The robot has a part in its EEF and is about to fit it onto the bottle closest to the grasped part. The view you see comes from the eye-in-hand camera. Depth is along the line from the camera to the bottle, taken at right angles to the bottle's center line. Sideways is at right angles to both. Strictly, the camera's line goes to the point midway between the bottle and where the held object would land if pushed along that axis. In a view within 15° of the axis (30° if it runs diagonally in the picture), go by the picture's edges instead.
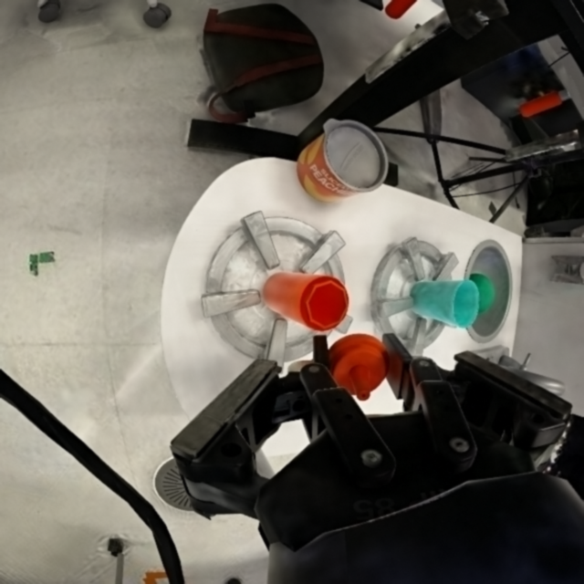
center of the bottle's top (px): (328, 304)
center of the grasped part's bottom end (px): (356, 362)
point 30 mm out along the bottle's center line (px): (355, 311)
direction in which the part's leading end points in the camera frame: [0.05, -0.26, 0.96]
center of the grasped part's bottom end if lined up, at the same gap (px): (356, 311)
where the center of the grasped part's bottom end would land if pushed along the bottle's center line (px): (329, 348)

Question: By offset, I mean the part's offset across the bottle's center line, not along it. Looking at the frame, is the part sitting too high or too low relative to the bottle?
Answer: Too low

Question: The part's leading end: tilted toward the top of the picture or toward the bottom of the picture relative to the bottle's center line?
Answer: up

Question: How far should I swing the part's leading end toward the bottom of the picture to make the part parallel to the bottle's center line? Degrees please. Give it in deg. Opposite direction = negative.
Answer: 19

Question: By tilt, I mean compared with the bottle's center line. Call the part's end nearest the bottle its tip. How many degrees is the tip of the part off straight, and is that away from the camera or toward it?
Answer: 19°, away from the camera

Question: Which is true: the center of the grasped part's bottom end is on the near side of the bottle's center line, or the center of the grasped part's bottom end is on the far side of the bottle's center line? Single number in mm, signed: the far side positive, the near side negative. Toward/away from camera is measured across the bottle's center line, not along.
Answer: 12.5

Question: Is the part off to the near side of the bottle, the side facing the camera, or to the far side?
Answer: far
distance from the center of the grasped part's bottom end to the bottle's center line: 28.2 mm
